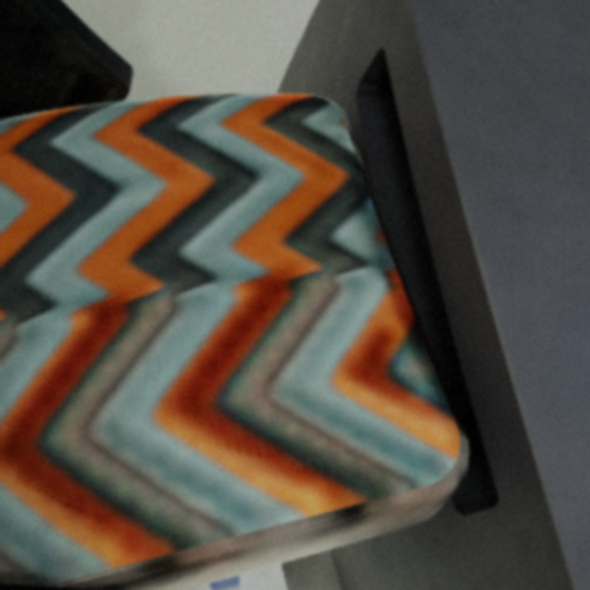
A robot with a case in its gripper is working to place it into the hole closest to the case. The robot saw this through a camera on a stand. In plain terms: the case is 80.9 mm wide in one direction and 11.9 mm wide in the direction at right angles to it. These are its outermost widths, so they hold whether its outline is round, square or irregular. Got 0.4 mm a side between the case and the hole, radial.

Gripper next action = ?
Tilt the case's rear end 4° nearer to the camera, pivoting on its leading end. Twist it 14° clockwise, as seen from its rear end. Move the case 1.3 mm toward the top of the picture and 2.6 mm nearer to the camera. Then push it straight in.
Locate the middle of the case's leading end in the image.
(383, 262)
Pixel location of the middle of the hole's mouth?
(408, 253)
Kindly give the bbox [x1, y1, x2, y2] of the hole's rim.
[354, 43, 501, 517]
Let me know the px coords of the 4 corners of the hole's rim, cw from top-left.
(383, 43), (501, 505), (457, 517), (354, 90)
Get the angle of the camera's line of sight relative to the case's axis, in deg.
68°
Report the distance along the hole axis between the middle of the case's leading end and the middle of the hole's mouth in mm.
3.1 mm
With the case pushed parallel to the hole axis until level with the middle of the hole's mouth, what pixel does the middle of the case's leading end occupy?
(400, 262)
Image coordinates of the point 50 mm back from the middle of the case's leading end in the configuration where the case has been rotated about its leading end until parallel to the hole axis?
(51, 297)
